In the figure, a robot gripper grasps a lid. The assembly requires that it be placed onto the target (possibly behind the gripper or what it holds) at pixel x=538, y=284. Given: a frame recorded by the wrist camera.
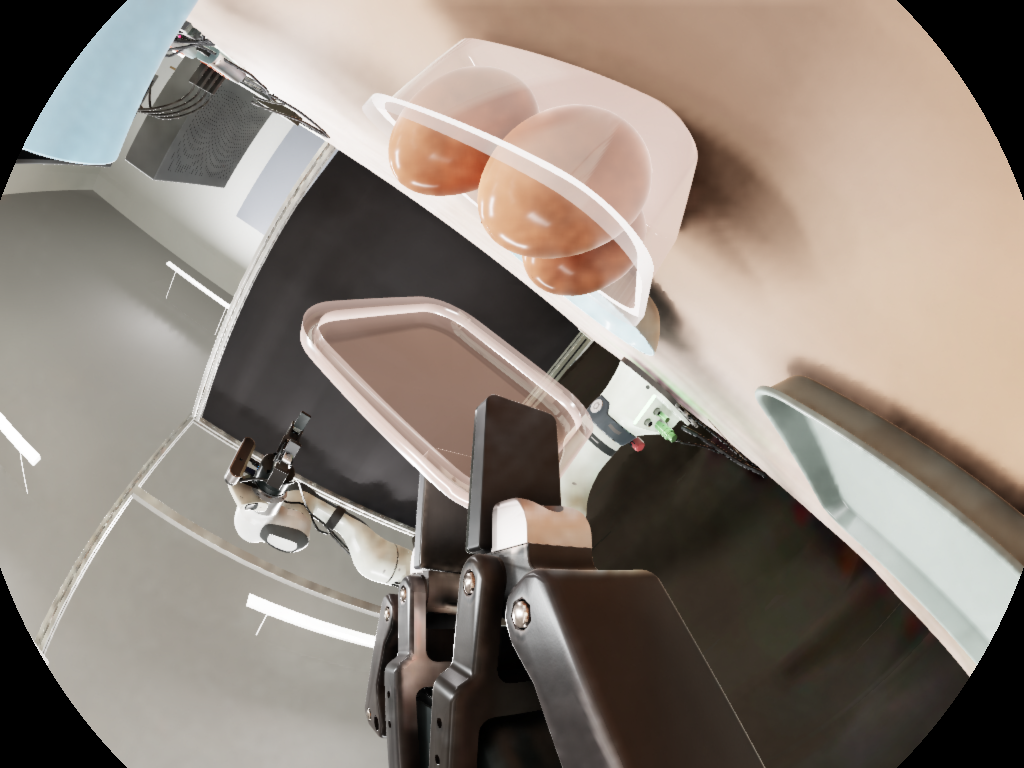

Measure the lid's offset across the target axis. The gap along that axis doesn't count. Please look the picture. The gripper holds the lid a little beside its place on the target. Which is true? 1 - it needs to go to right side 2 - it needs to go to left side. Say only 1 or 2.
1

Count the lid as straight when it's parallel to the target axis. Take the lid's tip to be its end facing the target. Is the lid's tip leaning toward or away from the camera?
It's leaning toward the camera.

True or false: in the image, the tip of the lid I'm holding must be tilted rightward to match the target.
True

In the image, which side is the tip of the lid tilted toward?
Left

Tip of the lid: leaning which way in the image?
Left
